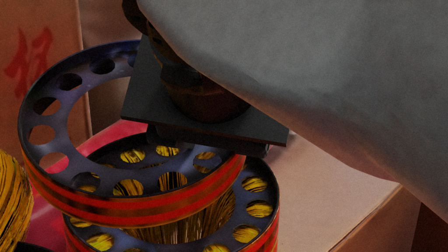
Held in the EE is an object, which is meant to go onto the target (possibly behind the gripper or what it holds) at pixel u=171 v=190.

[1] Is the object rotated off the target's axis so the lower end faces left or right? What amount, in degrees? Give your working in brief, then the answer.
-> Lower end at (136, 141)
20 mm back along its center line: (134, 122)
If it were straight, that would be at (135, 119)
The difference has a component of 0.3 px left
At about 1.37 px/mm, that's 0.3 / 1.37 = 0.2 mm
Its back end leans asin(0.2 / 20) = 1° that way, so its lower end points right
Final answer: Right, 1 deg

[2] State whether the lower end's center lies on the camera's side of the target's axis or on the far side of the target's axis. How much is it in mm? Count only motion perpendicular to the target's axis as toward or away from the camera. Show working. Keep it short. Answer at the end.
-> Lower end at (136, 141), target at (171, 190)
Gap along the axis ≈ 36.5 mm
Pushed straight on, it lands at (139, 180)
Its miss has a component of 12.4 px away from the camera
Scale that way ≈ 0.81 px/mm
Offset = 12.4 / 0.81 = 15.3 mm
Final answer: Far side, 15.3 mm

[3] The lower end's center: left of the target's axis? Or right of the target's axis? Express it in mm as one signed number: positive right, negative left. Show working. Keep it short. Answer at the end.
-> Lower end at (136, 141), target at (171, 190)
Gap along the axis ≈ 36.5 mm
Pushed straight on, it lands at (139, 180)
Its miss has a component of 31.3 px left
Scale that way ≈ 1.31 px/mm
Offset = 31.3 / 1.31 = 23.9 mm
Final answer: -23.9

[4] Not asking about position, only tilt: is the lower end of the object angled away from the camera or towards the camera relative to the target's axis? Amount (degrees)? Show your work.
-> Lower end at (136, 141)
20 mm back along its center line: (134, 122)
If it were straight, that would be at (135, 119)
The difference has a component of 2.7 px towards the camera
At about 0.76 px/mm, that's 2.7 / 0.76 = 3.6 mm
Its back end leans asin(3.6 / 20) = 10° that way, so its lower end points away from the camera
Final answer: Away, 10 deg

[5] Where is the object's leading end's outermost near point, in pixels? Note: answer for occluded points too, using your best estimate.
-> (139, 228)

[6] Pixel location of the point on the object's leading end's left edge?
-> (24, 148)

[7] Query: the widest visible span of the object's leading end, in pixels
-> 224 px

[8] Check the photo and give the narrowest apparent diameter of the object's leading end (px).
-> 158 px

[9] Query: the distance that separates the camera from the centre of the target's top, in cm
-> 62.6 cm

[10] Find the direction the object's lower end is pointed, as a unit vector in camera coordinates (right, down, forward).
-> [-0.01, 0.72, 0.70]
